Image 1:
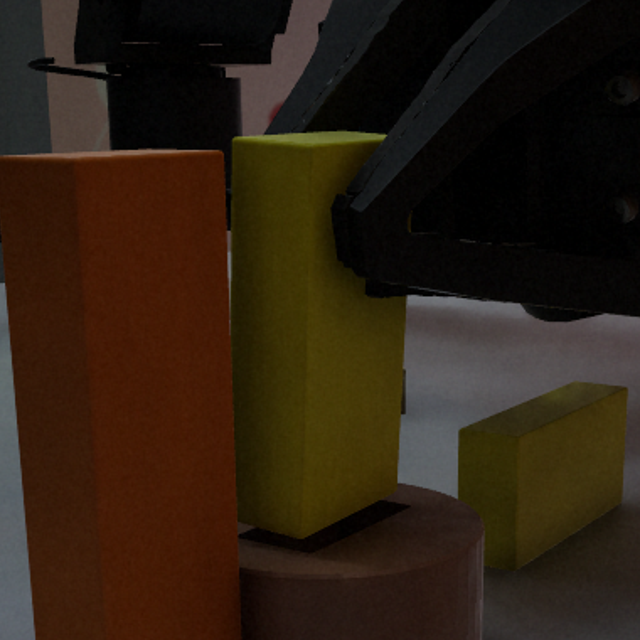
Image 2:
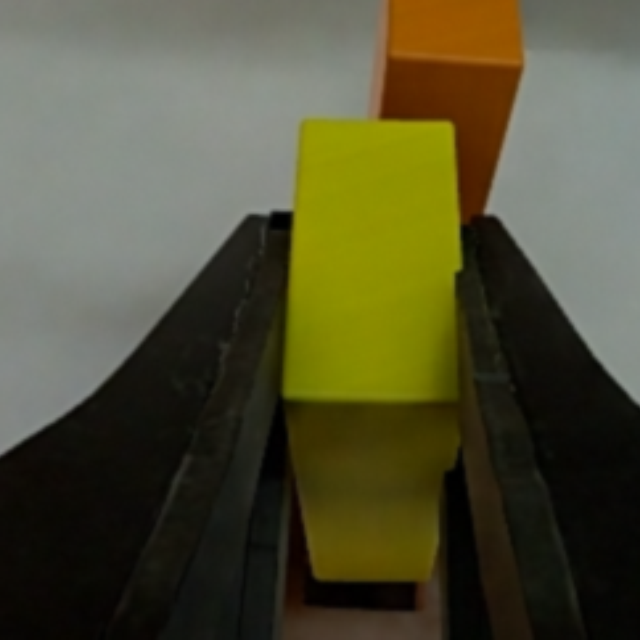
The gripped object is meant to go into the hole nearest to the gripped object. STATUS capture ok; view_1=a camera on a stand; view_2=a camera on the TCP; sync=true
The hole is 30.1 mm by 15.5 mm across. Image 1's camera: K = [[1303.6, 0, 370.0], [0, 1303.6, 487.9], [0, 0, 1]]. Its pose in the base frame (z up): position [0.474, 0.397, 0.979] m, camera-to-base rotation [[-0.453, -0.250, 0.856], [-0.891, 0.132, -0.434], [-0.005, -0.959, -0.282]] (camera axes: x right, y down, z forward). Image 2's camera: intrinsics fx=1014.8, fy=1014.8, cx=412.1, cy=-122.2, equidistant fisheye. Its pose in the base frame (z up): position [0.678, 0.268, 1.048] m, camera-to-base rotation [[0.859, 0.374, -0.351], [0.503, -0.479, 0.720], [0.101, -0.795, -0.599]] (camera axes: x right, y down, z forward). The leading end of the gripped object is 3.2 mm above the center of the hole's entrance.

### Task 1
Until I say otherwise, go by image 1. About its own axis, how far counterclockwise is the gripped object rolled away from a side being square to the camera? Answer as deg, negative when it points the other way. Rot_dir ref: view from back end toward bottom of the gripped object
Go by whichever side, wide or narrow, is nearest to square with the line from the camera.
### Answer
-33.5
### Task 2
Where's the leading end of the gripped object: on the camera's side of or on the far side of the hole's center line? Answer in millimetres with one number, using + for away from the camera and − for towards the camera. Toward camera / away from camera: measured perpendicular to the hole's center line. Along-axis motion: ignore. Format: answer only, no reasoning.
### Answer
-1.9
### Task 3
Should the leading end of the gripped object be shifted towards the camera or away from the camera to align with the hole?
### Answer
Away
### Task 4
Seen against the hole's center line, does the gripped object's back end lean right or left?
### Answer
Right
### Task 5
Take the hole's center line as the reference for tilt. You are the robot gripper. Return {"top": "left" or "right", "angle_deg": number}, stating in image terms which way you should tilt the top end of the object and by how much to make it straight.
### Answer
{"top": "left", "angle_deg": 2.6}
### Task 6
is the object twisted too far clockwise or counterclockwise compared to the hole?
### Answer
counterclockwise
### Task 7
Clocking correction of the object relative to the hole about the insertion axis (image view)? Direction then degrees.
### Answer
CW 1.8 deg
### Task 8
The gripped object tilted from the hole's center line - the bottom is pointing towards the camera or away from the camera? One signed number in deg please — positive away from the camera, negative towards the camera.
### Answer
2.7
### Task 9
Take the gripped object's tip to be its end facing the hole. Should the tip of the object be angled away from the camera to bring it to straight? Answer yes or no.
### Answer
no
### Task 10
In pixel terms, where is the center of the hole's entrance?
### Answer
[326, 520]
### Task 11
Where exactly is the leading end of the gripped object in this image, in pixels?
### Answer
[316, 506]
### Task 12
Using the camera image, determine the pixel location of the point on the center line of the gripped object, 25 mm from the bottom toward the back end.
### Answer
[320, 358]
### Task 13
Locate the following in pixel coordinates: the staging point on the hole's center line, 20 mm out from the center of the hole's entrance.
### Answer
[324, 404]
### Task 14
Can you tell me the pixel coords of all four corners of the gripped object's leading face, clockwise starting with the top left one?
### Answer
[227, 520], [328, 475], [398, 492], [302, 541]
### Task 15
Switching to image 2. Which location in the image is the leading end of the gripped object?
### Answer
[372, 480]
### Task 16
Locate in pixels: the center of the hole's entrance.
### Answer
[367, 504]
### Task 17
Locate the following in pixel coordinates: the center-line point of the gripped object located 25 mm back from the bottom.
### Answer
[373, 407]
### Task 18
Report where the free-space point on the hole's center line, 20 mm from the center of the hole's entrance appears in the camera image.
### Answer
[379, 456]
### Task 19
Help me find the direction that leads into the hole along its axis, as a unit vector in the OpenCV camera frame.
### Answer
[-0.10, 0.79, 0.60]
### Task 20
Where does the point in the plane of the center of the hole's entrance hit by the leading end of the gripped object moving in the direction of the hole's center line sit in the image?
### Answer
[370, 487]
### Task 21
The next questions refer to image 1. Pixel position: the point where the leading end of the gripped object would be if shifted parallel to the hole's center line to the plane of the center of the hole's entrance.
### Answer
[316, 524]
